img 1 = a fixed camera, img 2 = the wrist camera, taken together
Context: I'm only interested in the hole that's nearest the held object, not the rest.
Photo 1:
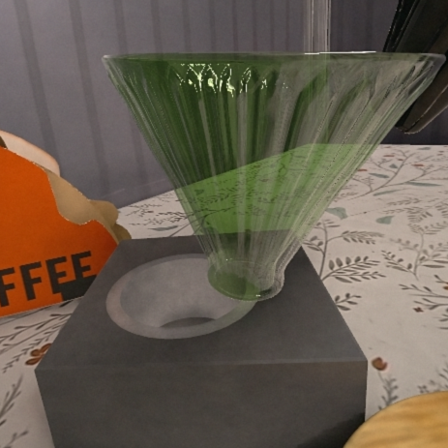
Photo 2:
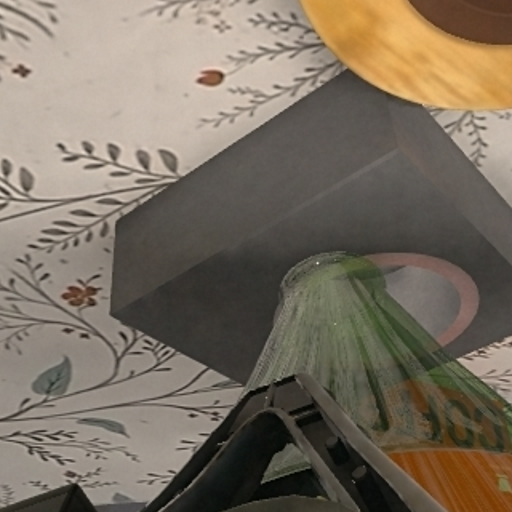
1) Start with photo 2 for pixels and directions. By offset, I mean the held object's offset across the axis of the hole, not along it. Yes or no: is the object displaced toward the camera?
Yes
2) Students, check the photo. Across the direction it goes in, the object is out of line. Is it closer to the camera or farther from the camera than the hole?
Closer
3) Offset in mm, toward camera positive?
22.6 mm
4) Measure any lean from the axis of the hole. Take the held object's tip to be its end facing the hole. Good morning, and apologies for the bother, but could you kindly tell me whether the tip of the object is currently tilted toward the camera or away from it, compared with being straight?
Away
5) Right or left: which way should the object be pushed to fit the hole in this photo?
It should be pushed to the right.
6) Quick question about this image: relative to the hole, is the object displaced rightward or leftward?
It's displaced leftward.
